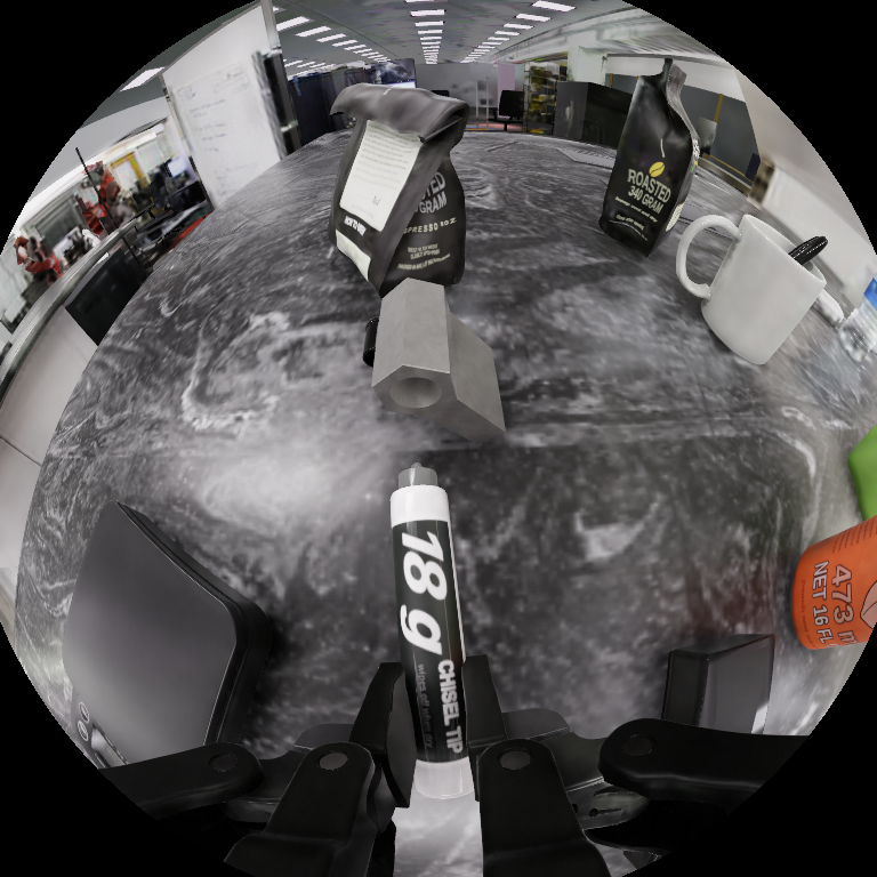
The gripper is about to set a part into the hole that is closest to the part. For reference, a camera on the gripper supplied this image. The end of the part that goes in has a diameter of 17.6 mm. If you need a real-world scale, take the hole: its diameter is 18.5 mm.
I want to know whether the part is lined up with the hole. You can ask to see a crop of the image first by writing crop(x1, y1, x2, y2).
crop(230, 250, 660, 680)
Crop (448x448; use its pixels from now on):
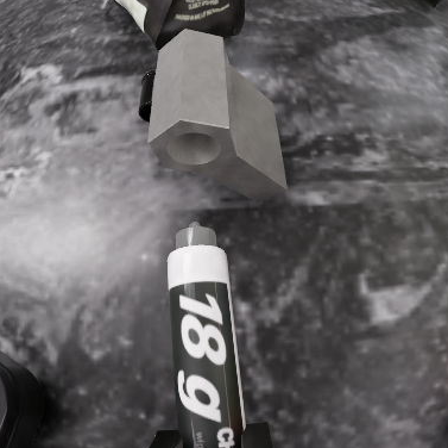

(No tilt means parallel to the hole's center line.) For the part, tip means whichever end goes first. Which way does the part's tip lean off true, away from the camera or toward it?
Away

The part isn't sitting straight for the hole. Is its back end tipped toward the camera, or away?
Toward

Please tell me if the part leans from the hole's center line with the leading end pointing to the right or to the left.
left

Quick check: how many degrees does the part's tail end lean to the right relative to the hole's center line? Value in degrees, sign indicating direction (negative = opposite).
3

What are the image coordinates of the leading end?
(194, 222)

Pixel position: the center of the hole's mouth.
(193, 149)

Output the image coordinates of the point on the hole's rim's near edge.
(193, 132)

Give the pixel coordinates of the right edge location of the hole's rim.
(220, 149)

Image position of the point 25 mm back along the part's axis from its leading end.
(200, 301)

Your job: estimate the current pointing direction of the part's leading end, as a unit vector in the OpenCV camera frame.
[-0.10, -0.86, 0.51]

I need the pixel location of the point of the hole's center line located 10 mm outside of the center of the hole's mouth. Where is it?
(193, 174)

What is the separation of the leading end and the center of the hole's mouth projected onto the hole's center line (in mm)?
26.6 mm

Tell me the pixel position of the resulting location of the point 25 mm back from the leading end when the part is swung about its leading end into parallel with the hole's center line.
(195, 301)

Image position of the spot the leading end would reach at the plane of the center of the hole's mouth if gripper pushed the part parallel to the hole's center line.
(194, 152)

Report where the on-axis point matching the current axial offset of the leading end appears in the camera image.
(193, 219)
